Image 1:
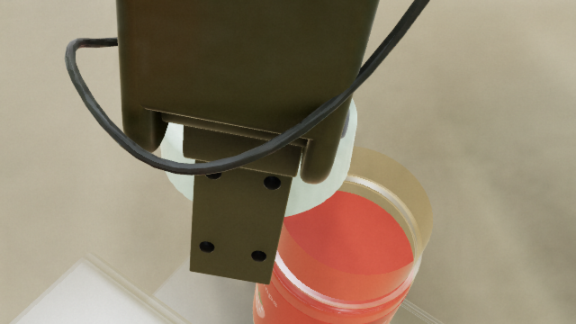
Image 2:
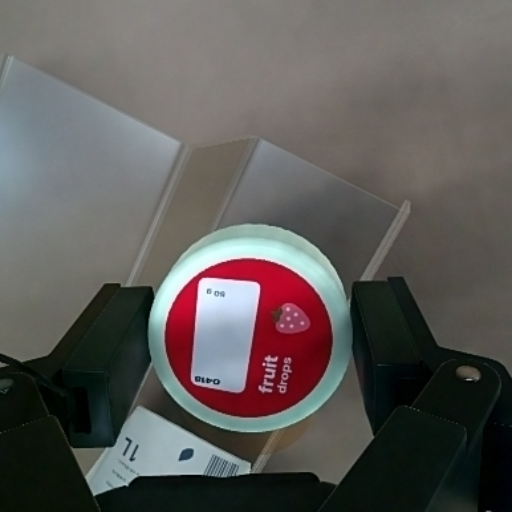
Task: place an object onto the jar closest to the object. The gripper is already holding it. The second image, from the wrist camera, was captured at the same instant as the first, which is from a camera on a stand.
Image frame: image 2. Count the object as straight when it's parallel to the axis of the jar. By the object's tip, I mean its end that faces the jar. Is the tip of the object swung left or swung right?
It's swung left.
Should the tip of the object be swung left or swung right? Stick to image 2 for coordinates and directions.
It should be swung right.
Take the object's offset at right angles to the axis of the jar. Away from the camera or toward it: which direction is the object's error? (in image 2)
Toward the camera.
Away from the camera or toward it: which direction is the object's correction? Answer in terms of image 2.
Away from the camera.
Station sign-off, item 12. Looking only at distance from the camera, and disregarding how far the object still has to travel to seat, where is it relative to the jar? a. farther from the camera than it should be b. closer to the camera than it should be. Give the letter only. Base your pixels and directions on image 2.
b
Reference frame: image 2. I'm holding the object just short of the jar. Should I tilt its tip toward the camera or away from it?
Toward the camera.
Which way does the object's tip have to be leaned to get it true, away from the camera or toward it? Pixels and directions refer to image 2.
Toward
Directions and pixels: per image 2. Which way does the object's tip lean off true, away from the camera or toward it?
Away
